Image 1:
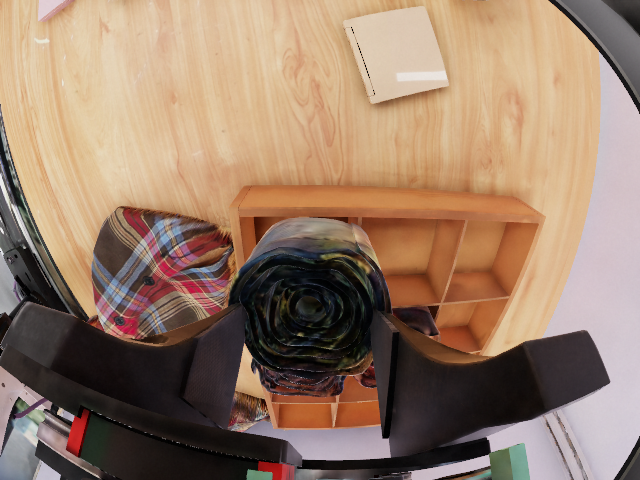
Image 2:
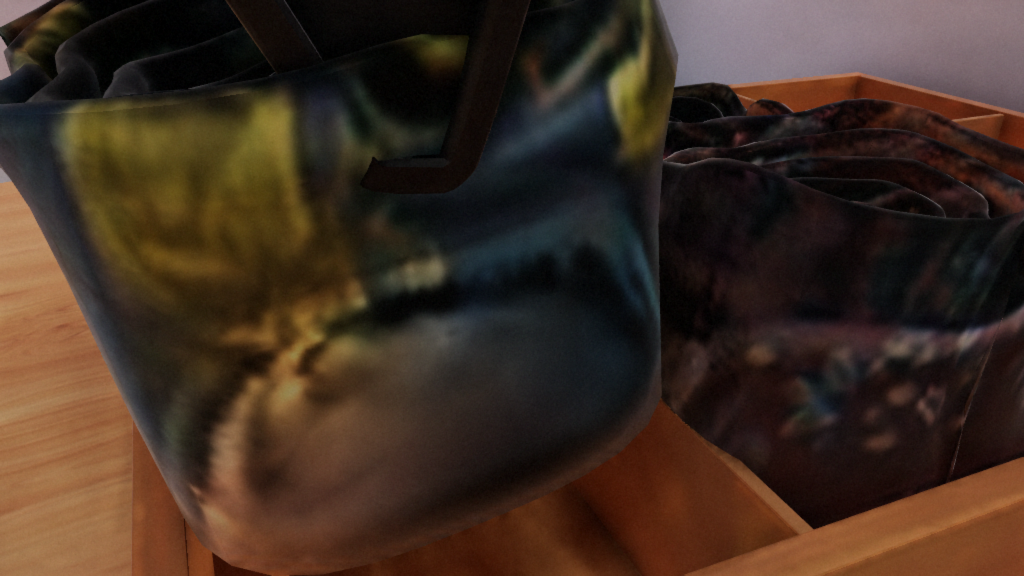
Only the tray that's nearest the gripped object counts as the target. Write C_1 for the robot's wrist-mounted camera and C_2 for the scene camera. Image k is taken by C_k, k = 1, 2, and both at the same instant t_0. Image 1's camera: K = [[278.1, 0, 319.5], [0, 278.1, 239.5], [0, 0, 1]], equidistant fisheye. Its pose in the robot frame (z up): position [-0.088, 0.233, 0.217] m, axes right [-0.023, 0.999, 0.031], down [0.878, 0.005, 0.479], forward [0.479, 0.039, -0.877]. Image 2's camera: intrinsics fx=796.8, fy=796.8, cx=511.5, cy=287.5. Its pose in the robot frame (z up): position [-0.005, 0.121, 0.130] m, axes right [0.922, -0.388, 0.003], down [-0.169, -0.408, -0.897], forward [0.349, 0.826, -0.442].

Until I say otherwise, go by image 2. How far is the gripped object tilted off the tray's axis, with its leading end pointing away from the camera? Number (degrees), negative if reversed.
7
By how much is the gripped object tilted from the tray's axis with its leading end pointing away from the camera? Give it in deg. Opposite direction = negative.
7
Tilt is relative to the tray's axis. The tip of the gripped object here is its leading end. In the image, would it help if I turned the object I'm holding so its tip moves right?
No
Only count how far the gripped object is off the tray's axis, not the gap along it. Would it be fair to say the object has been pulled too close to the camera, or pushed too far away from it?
pushed
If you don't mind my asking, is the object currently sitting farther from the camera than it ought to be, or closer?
farther
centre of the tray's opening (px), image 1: (299, 267)
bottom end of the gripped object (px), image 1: (315, 272)
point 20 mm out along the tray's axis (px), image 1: (298, 283)
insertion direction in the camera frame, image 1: [-0.03, -0.48, 0.88]
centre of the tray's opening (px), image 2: (442, 443)
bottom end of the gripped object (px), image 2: (403, 359)
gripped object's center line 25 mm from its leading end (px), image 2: (372, 234)
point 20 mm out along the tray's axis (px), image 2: (438, 339)
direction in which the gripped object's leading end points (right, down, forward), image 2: [0.12, 0.83, 0.55]
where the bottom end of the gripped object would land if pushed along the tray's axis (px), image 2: (407, 409)
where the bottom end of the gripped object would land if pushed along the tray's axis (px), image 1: (315, 264)
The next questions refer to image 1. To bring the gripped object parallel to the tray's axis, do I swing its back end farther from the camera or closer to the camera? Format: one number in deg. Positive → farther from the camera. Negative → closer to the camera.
9
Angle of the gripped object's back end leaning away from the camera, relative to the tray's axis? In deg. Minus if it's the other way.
-9
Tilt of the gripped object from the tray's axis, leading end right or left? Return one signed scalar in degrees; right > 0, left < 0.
4
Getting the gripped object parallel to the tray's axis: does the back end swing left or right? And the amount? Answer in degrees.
4° right
